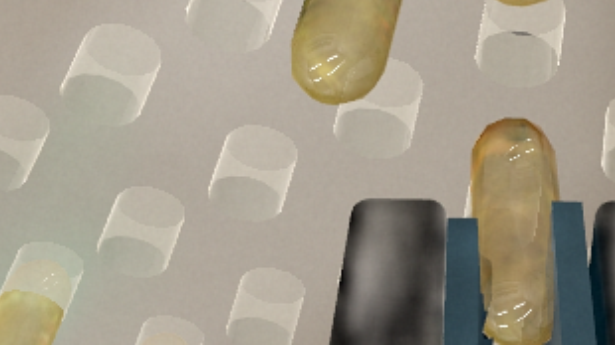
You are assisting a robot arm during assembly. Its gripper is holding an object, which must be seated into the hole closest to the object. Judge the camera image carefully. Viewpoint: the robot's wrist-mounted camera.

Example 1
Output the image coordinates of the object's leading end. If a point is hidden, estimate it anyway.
(510, 131)
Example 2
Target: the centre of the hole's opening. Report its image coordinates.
(517, 59)
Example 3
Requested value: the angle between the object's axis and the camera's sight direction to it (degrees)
40.3 degrees
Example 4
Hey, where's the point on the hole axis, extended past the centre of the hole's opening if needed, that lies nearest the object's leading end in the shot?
(508, 113)
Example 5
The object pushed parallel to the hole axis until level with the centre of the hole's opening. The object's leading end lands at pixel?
(519, 78)
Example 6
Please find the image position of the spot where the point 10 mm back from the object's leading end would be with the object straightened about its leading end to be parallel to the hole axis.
(493, 246)
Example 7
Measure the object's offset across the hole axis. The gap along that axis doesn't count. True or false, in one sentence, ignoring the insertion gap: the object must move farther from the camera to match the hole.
False, it must not move farther from the camera.
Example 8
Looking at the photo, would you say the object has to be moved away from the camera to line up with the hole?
No
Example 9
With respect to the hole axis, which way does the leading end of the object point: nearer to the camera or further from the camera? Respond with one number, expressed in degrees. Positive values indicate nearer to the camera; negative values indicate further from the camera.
-11.5
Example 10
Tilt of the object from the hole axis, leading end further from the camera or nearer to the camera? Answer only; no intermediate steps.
further
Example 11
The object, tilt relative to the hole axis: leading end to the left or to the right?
left
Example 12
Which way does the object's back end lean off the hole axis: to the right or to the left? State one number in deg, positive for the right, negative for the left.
8.0
